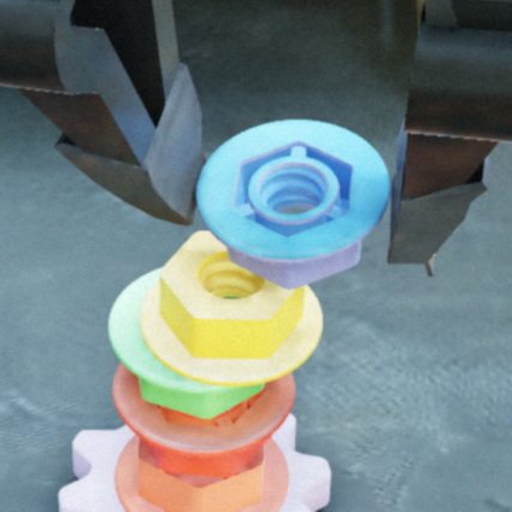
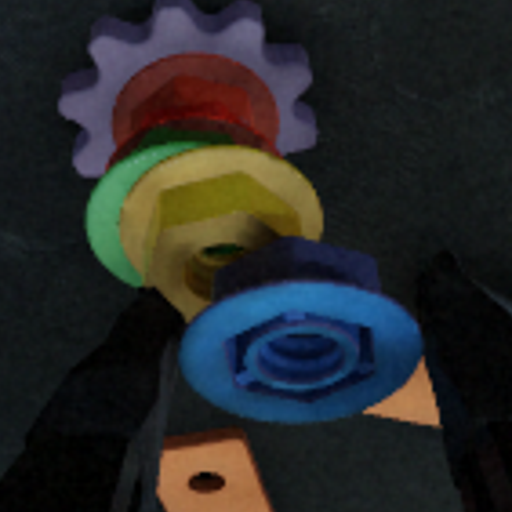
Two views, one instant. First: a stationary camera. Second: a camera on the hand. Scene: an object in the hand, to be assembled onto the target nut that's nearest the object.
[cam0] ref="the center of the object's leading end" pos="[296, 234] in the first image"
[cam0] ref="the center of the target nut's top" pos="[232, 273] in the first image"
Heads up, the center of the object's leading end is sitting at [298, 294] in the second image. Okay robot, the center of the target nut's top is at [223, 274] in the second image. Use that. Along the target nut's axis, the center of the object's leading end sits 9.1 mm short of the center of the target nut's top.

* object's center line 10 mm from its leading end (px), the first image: [293, 196]
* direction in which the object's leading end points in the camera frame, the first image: [0.06, 0.68, 0.73]
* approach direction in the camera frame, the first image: [-0.03, 0.75, 0.66]
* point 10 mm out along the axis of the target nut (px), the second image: [226, 319]
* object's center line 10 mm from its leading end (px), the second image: [300, 347]
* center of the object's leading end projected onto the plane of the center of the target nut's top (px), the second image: [292, 254]
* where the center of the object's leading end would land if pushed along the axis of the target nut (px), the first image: [294, 271]

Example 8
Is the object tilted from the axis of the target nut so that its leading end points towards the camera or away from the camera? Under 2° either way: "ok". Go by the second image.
towards

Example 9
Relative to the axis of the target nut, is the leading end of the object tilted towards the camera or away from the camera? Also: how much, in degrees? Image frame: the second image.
6.1° towards

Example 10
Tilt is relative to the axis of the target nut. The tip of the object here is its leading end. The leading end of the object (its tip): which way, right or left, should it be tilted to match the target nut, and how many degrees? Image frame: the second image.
Left, 4.2°

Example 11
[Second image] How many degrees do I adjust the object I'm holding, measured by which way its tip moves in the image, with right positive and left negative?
-4.2°

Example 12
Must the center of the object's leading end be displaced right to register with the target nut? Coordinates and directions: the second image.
no

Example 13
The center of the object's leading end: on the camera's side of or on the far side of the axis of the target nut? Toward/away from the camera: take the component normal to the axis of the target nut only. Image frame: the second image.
camera's side

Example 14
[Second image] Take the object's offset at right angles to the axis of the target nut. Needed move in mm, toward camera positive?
-2.9 mm
